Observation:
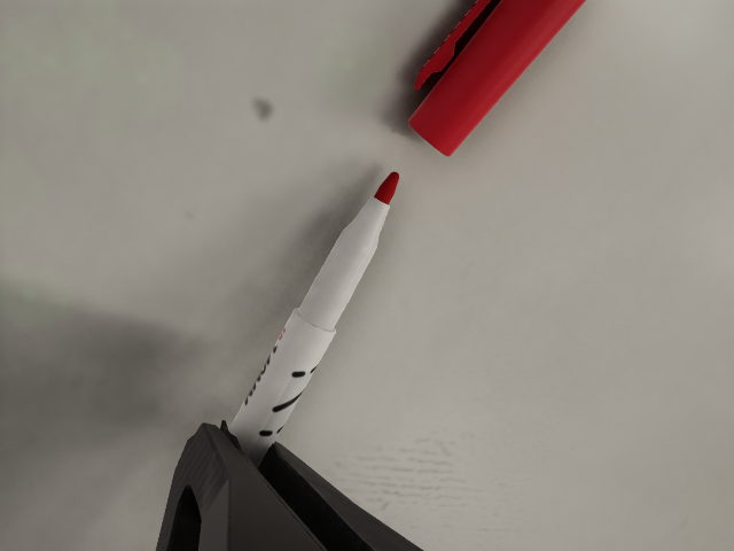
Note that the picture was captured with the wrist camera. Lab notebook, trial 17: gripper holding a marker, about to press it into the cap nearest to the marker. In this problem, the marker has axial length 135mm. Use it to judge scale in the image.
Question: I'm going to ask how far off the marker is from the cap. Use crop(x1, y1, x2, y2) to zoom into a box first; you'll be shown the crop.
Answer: crop(220, 40, 480, 300)
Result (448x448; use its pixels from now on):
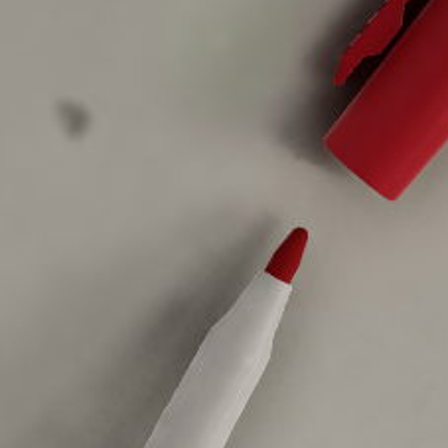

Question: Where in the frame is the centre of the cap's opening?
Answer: [358, 172]

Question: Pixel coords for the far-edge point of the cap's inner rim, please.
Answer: [359, 169]

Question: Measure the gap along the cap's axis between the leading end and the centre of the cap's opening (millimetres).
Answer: 9 mm

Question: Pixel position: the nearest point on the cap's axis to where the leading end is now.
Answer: [307, 233]

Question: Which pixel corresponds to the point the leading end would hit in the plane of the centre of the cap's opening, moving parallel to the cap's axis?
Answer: [353, 167]

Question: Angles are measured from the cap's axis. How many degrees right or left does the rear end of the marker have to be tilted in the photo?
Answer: 11° left.

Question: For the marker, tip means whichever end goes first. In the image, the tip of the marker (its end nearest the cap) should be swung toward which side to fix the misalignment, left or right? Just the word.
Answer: right

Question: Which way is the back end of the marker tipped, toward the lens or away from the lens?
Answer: Toward the lens

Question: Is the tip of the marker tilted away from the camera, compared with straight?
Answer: Yes

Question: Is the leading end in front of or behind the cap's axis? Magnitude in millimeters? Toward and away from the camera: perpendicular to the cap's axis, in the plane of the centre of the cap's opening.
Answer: Hard to tell from this view: probably between 4 mm in front and 9 mm behind. I'd look again from closer, or from another side.
